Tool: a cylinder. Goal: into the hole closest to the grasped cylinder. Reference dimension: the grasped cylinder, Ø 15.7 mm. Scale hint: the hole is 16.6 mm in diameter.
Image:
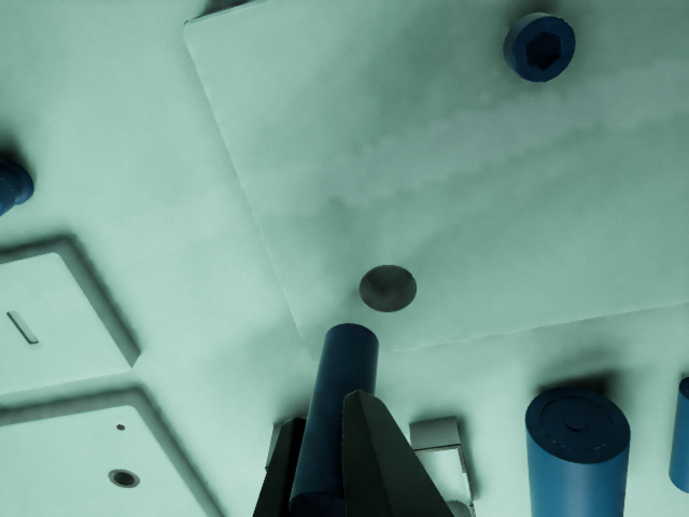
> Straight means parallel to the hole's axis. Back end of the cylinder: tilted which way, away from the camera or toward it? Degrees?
Away from the camera, 5°

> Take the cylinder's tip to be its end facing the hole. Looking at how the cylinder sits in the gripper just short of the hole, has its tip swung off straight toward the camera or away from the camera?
Its tip has swung 5° toward the camera.

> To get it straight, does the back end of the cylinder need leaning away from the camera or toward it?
Toward the camera

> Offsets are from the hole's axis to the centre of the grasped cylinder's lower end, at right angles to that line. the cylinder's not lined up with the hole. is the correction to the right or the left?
to the right

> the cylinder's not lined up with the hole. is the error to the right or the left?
to the left

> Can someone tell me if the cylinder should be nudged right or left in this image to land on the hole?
It should be nudged right.

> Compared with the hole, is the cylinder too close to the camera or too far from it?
Too far

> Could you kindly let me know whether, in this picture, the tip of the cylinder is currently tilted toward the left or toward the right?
The tip is tilted toward the right.
